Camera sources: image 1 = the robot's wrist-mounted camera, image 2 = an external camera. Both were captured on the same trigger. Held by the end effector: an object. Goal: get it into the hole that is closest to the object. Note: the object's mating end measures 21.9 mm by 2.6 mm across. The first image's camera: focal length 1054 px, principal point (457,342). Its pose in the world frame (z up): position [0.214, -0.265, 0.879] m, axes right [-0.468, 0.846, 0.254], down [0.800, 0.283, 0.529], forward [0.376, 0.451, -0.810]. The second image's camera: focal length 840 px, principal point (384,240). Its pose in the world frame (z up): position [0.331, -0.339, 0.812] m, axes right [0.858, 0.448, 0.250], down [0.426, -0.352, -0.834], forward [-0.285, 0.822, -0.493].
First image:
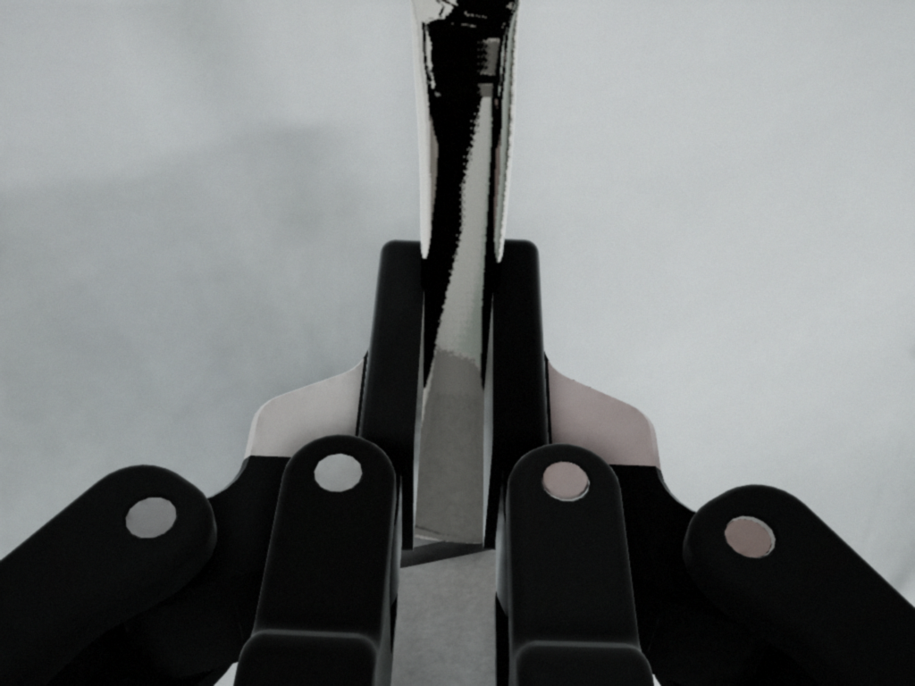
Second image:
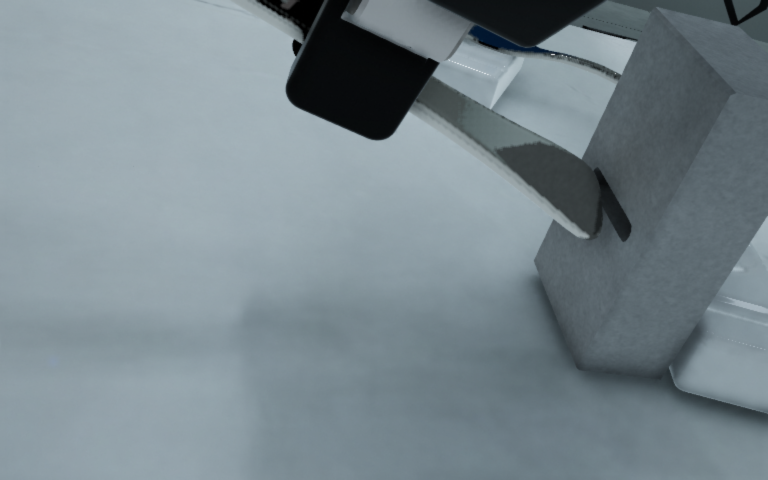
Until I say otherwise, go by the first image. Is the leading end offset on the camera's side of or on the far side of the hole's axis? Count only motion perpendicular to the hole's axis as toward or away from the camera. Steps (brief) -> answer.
The first image: leading end at (438,537), hole at (451,548)
The second image: leading end at (599,210), hole at (609,203)
Let g be the gap along the axis, d the offset away from the first image's camera, and s the offset to the right in the first image
s ≈ -2.1 mm
In the first image it looks 2.5 mm out along the axis: 0.7 g + 0.71 d + 0.01 s = 2.5
In the second image it looks 1.9 mm across the axis (down is positive): 0.84 d - 0.54 s = 1.9
Solving: g = 2.7 mm, d = 0.9 mm
=> far side
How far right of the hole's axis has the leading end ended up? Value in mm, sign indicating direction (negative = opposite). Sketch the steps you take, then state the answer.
Leading end at (438,537), hole at (451,548)
Gap along the axis ≈ 2.7 mm
Pushed straight in, it lands at (439,547)
Its miss has a component of 11.6 px left
Scale that way ≈ 5.44 px/mm
Offset = 11.6 / 5.44 = 2.1 mm
=> -2.1
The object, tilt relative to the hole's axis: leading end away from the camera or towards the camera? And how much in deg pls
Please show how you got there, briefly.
If it were straight, the object would be seen about 45° from end-on
It's seen about 27° from end-on
Its rear end leans 45 - 27 = 18° towards the camera, so its leading end points away from the camera
=> away, 18°
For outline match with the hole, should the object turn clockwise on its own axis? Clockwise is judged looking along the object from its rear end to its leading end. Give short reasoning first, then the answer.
Across its leading end, its midline runs from (391,531) to (484,542)
Matched to the hole, that would run from (391,544) to (484,529)
So it's rolled about 17° clockwise
=> no
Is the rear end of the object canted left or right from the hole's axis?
right
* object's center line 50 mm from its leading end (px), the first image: (442,380)
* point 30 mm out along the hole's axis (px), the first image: (431,422)
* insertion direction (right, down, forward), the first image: [0.11, 0.82, 0.57]
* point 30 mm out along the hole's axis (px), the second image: (478,180)
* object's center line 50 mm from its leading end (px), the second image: (405,90)
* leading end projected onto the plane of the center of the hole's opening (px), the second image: (611,212)
